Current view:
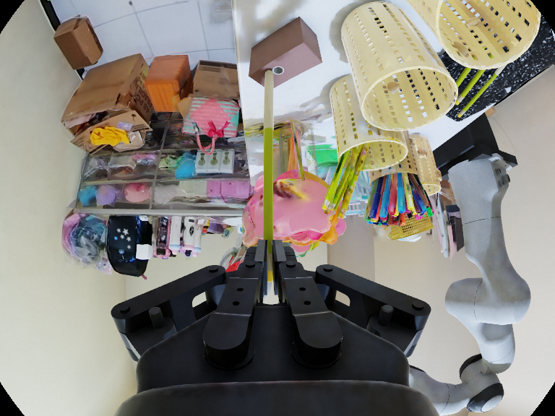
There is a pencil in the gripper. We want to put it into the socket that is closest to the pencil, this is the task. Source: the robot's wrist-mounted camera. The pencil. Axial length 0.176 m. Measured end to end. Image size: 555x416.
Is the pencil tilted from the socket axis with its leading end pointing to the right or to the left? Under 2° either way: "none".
none

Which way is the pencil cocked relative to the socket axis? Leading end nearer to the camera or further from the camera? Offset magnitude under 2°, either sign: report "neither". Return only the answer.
Nearer

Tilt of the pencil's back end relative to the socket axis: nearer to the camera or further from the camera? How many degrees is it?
Further, 4°

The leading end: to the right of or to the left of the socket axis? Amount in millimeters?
Left, 8 mm

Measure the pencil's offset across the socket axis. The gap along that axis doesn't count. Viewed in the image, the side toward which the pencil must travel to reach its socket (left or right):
Right

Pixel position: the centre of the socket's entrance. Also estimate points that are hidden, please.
x=278, y=70

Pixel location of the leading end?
x=269, y=72

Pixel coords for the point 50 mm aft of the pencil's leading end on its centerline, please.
x=268, y=116

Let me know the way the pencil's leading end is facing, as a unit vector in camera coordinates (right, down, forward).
[-0.01, -0.99, 0.17]

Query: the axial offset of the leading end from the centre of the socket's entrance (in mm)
3 mm

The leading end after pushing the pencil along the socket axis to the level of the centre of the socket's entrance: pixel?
x=269, y=70

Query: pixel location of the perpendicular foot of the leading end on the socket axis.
x=278, y=72

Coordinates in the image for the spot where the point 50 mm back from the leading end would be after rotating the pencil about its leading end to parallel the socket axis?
x=268, y=113

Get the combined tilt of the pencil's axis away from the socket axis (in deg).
4°
